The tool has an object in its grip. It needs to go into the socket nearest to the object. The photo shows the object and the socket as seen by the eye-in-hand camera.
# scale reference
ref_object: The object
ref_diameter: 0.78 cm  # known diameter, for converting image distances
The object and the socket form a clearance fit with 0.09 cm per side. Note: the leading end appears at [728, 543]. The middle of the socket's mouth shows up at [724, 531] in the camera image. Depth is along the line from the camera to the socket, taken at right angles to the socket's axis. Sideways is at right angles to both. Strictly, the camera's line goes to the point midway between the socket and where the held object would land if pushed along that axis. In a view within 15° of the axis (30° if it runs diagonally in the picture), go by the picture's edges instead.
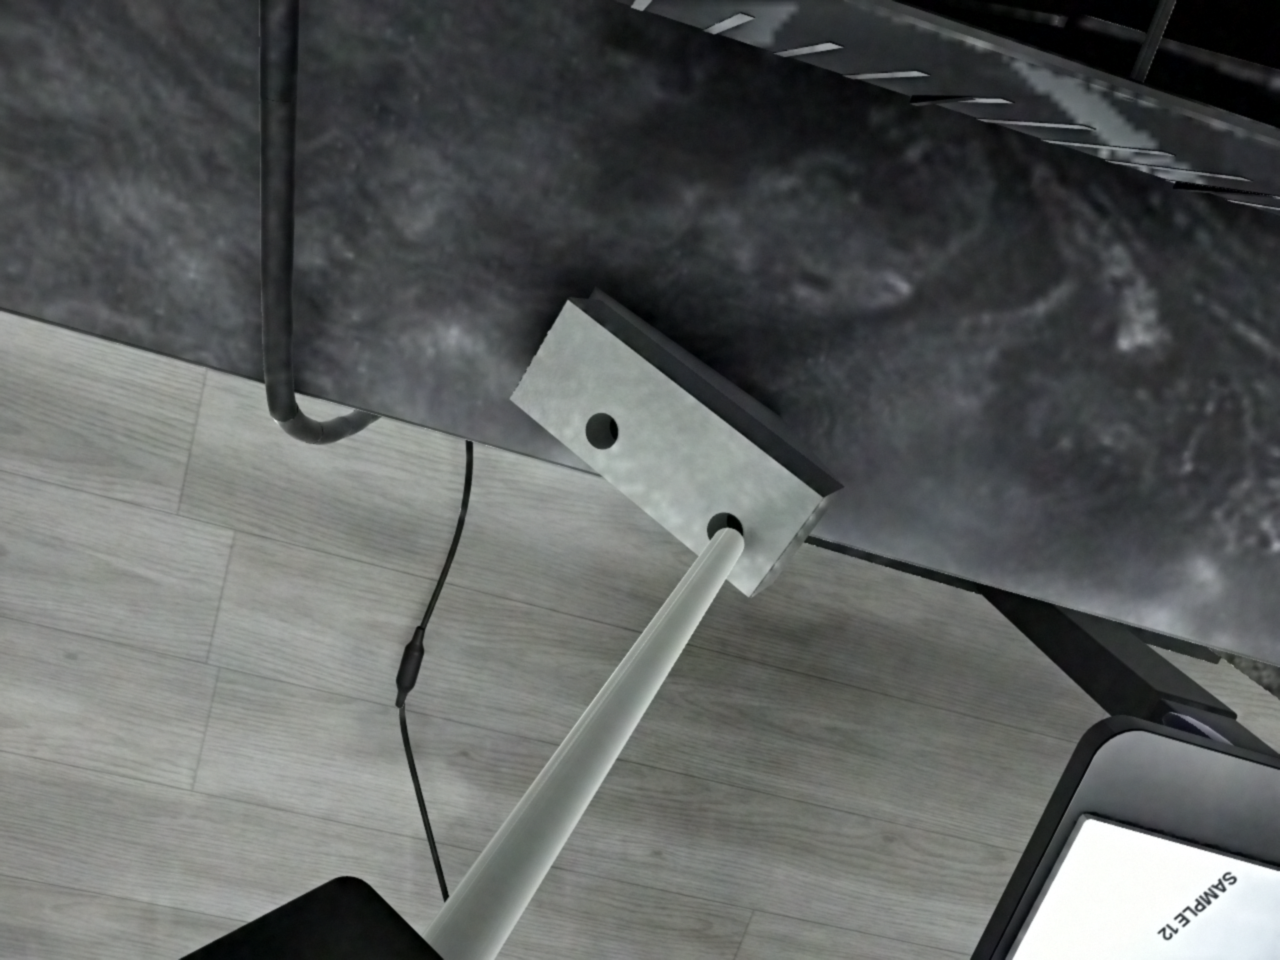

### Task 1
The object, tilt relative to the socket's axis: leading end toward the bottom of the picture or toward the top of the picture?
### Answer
up
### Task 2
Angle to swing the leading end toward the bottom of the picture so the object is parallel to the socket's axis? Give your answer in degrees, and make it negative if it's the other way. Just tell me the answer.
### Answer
10
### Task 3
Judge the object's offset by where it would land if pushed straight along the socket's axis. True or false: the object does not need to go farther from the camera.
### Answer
False
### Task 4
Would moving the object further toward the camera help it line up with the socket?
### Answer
No
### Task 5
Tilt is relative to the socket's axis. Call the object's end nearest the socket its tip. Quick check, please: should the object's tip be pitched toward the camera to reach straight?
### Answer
Yes
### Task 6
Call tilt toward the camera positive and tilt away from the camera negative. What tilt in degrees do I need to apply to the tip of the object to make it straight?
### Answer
+6°
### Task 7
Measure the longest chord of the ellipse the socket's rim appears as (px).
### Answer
39 px
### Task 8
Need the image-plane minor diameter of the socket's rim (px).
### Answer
35 px
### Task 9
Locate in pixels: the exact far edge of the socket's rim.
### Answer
[709, 539]
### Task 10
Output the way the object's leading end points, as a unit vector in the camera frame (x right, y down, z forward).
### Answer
[0.27, -0.23, 0.94]
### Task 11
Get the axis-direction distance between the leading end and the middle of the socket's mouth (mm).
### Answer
4.7 mm
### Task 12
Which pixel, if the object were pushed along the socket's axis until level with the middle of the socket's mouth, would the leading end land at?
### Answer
[735, 540]
